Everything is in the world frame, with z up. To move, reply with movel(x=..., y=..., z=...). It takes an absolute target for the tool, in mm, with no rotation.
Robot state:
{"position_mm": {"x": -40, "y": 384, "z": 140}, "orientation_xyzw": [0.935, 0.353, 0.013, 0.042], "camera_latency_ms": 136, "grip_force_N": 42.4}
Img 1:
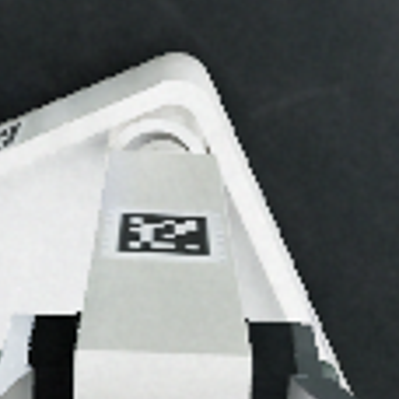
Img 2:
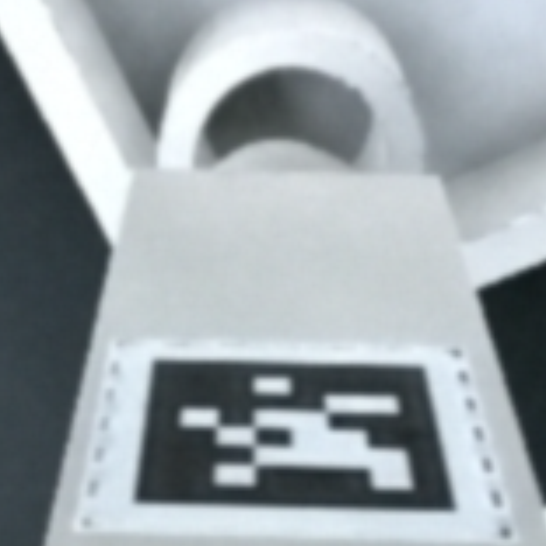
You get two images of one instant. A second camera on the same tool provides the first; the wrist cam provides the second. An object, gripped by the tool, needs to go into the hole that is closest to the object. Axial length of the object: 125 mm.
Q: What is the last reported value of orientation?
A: [0.935, 0.353, 0.013, 0.042]
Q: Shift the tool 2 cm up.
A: movel(x=-40, y=384, z=160)
